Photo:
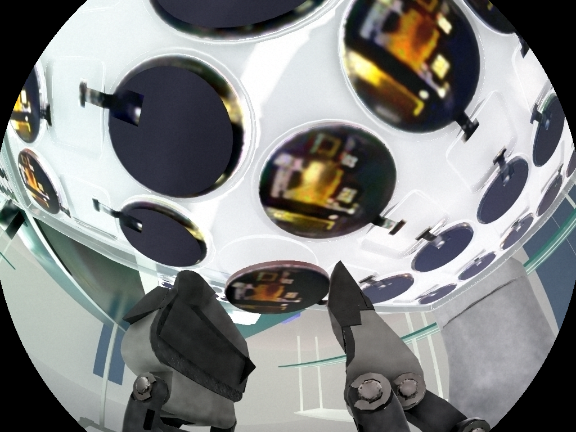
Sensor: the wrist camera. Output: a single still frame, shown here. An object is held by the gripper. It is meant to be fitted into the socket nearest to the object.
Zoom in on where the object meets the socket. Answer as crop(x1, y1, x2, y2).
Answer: crop(180, 180, 390, 390)
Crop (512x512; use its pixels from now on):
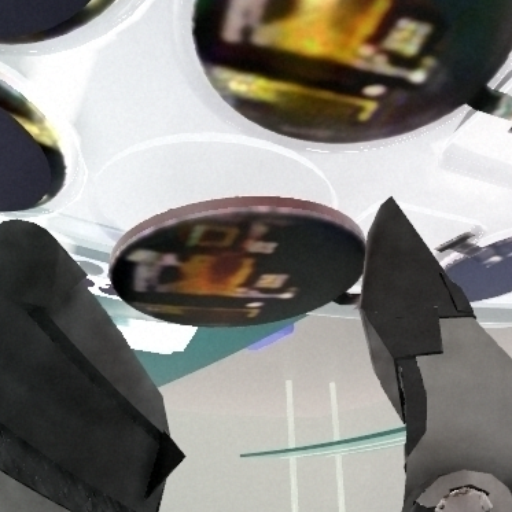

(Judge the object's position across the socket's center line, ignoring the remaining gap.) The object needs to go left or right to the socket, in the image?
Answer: Left

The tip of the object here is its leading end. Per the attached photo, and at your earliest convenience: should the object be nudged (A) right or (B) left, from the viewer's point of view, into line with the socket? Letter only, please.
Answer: B

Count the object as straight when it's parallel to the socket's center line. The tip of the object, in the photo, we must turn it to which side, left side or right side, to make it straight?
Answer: right

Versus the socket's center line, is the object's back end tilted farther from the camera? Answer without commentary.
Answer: No

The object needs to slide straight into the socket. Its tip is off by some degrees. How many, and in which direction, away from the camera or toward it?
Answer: 3 degrees, away from the camera.

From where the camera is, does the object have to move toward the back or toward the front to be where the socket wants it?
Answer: back

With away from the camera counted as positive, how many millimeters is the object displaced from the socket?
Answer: -3.9 mm

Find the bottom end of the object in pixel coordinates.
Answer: [239, 267]

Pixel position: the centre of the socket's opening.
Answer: [212, 219]

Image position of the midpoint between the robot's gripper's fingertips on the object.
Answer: [241, 269]

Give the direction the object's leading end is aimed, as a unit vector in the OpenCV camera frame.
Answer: [-0.12, -0.66, 0.74]

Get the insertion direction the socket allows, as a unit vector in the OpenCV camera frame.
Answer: [-0.03, -0.70, 0.71]

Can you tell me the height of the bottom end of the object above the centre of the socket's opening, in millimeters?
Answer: 12.2 mm

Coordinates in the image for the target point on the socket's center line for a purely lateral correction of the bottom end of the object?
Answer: [210, 275]

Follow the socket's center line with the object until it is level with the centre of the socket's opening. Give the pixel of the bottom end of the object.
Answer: [239, 210]
